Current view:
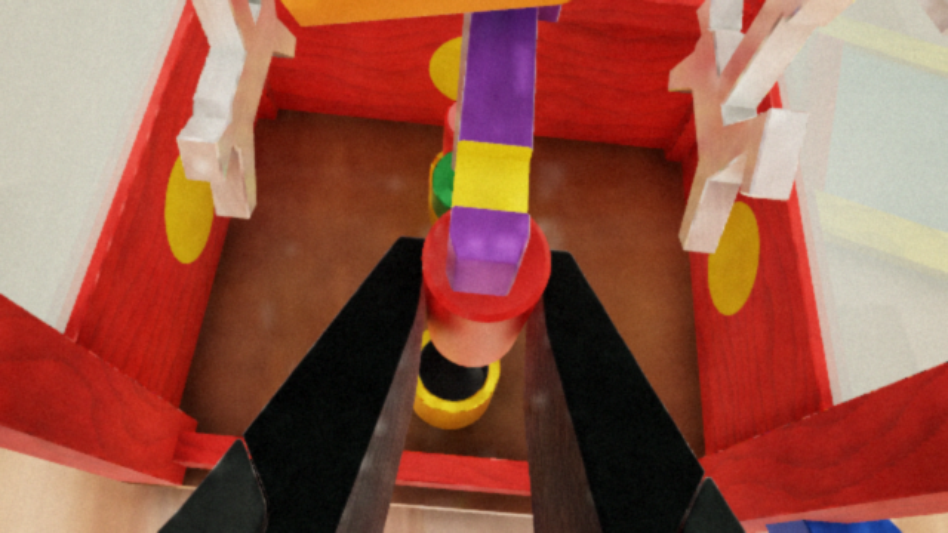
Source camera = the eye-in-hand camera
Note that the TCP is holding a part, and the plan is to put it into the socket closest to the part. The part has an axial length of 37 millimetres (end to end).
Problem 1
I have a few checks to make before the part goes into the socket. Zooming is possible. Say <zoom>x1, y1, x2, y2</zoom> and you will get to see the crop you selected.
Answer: <zoom>360, 190, 620, 450</zoom>
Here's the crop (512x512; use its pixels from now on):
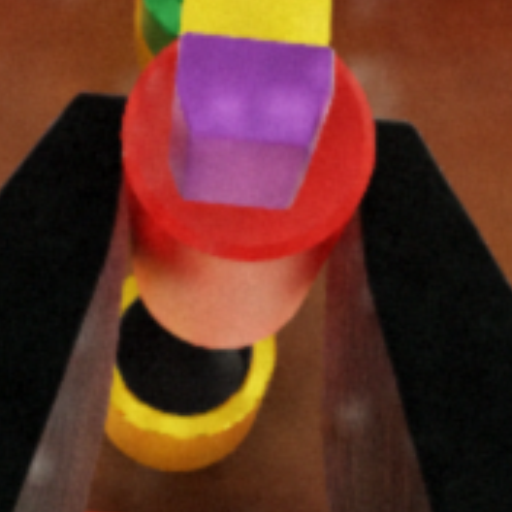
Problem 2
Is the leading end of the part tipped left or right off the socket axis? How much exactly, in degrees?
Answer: 0 degrees
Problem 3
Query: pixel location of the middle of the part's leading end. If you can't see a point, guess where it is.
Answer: (222, 261)
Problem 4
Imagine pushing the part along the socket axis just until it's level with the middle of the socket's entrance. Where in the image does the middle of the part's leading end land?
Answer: (196, 386)
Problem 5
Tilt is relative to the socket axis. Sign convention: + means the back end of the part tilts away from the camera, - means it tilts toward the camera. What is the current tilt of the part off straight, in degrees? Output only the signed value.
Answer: -8
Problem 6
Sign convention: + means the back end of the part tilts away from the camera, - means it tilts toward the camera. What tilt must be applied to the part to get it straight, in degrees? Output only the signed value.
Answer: +8
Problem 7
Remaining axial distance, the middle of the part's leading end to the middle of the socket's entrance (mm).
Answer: 38.7 mm
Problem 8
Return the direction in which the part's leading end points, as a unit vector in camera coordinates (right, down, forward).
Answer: [-0.05, 0.30, 0.95]
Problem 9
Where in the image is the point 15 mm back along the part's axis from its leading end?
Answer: (232, 212)
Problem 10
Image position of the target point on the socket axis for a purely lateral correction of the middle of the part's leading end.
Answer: (205, 207)
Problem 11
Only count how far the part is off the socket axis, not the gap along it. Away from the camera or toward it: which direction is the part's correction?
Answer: Away from the camera.
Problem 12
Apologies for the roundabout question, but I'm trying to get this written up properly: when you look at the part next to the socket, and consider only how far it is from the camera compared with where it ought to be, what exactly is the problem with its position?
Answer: It's too close to the camera
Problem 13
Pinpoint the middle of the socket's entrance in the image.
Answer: (183, 345)
